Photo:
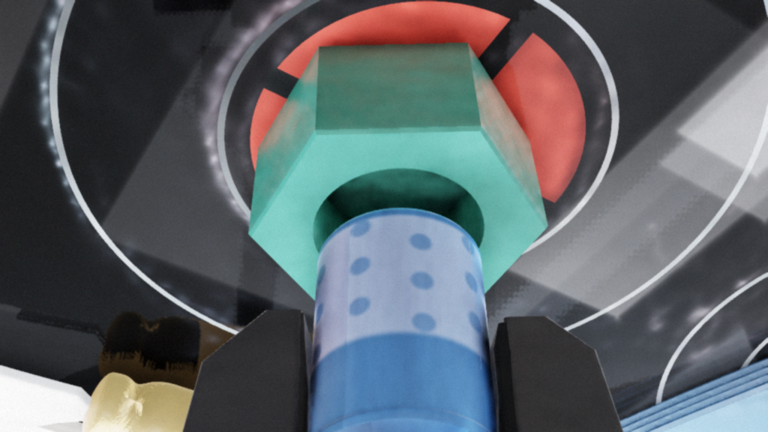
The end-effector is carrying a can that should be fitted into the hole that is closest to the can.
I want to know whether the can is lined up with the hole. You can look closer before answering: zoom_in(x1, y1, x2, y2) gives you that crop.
zoom_in(220, 2, 650, 432)
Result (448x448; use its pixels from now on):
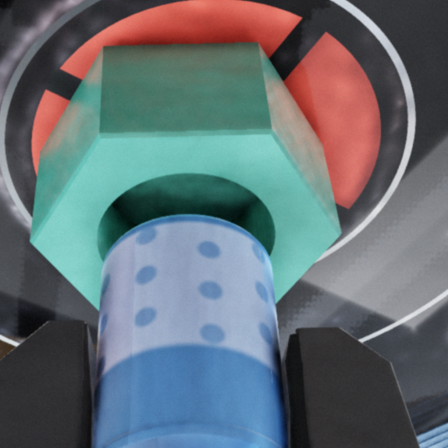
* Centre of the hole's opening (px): [186, 240]
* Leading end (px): [186, 269]
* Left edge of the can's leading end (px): [102, 271]
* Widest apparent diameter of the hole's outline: 178 px
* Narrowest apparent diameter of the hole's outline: 126 px
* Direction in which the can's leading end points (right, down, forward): [0.00, -0.73, 0.68]
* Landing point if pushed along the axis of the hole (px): [185, 241]
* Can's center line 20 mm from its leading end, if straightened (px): [193, 398]
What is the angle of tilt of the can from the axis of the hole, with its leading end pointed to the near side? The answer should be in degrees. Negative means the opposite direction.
3
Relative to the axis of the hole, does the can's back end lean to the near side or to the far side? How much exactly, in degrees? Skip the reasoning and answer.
Far side, 3°
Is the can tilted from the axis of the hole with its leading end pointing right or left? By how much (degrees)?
Right, 1°
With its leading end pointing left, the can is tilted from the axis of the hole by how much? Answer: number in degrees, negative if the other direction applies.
-1
